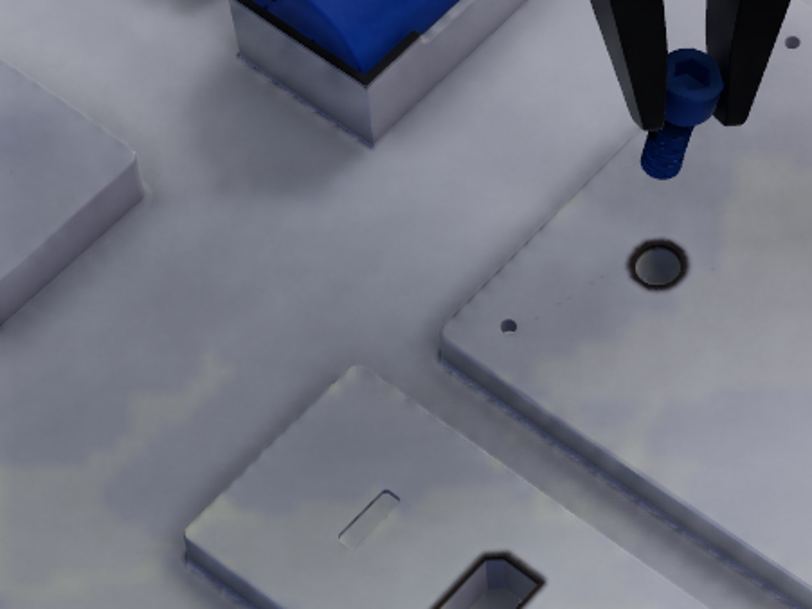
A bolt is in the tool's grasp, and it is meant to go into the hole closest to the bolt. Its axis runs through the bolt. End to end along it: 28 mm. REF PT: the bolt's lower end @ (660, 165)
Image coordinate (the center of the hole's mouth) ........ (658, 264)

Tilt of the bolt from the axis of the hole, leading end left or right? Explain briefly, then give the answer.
Leading end at (660, 165)
20 mm back along its center line: (682, 101)
If it were straight, that would be at (661, 100)
The difference has a component of 20.6 px right
At about 5.39 px/mm, that's 20.6 / 5.39 = 3.8 mm
Its top leans asin(3.8 / 20) = 11° that way, so its leading end points left
Answer: left
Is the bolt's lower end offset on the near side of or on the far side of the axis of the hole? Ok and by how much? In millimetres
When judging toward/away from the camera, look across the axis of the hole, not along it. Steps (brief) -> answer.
Leading end at (660, 165), hole at (658, 264)
Gap along the axis ≈ 30.7 mm
Pushed straight in, it lands at (658, 258)
Its miss has a component of 6.5 px to the far side
Scale that way ≈ 4.14 px/mm
Offset = 6.5 / 4.14 = 1.6 mm
Answer: far side, 1.6 mm
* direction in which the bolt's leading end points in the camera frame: [-0.18, 0.54, 0.82]
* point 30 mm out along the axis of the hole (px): (660, 174)
